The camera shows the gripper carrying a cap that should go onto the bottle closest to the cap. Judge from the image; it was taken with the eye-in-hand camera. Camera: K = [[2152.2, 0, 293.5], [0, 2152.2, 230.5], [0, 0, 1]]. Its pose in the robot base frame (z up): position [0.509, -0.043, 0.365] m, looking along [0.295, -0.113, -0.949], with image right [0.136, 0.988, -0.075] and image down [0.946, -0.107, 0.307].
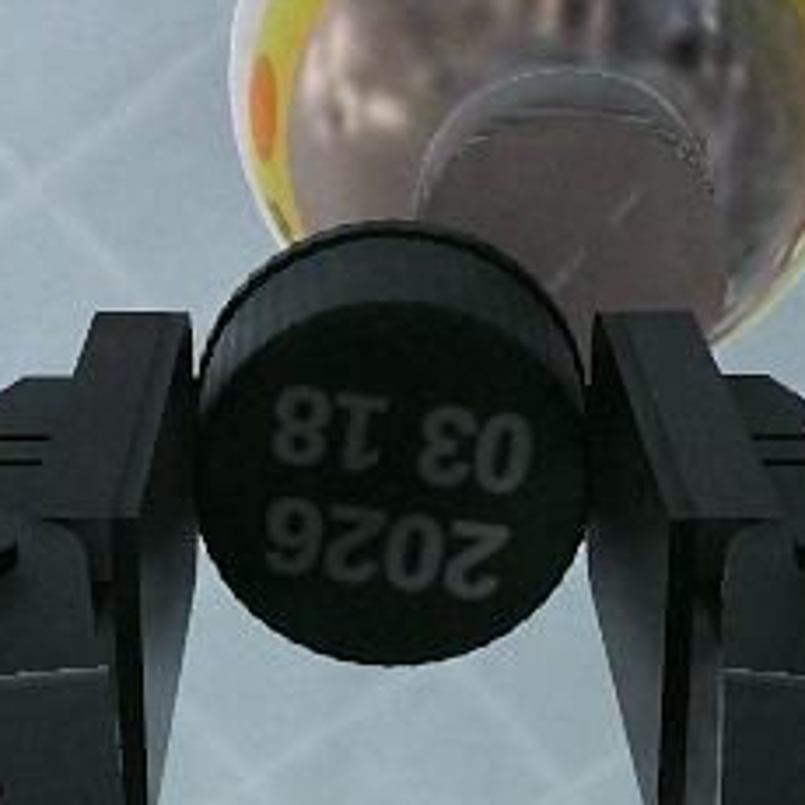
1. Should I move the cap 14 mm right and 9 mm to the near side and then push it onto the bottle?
Not yet. Swing the cap's back end 2.6° left, pivoting on its leading end. Then make that move, and guide it straight on.
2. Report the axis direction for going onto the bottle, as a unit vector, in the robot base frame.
[0.00, 0.00, -1.00]
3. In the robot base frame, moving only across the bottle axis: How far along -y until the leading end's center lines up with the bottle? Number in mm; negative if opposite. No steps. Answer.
-15
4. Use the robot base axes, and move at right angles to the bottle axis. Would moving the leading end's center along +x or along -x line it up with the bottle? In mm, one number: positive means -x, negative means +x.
7
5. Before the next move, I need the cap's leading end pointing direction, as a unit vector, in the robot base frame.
[-0.01, -0.04, -1.00]
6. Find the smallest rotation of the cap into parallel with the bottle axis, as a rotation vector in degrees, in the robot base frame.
[3, -1, 0]
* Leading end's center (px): (390, 403)
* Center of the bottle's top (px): (569, 271)
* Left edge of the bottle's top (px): (410, 274)
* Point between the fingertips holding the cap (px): (392, 468)
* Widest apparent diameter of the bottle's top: 319 px
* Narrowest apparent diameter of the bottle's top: 297 px
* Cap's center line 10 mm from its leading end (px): (392, 456)
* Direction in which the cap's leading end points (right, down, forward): [0.03, -0.31, 0.95]
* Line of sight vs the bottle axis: 19.1°
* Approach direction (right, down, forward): [0.08, -0.31, 0.95]
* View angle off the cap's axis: 22.8°
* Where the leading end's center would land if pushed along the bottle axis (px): (392, 374)
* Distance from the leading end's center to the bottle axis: 17 mm
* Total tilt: 2.6°
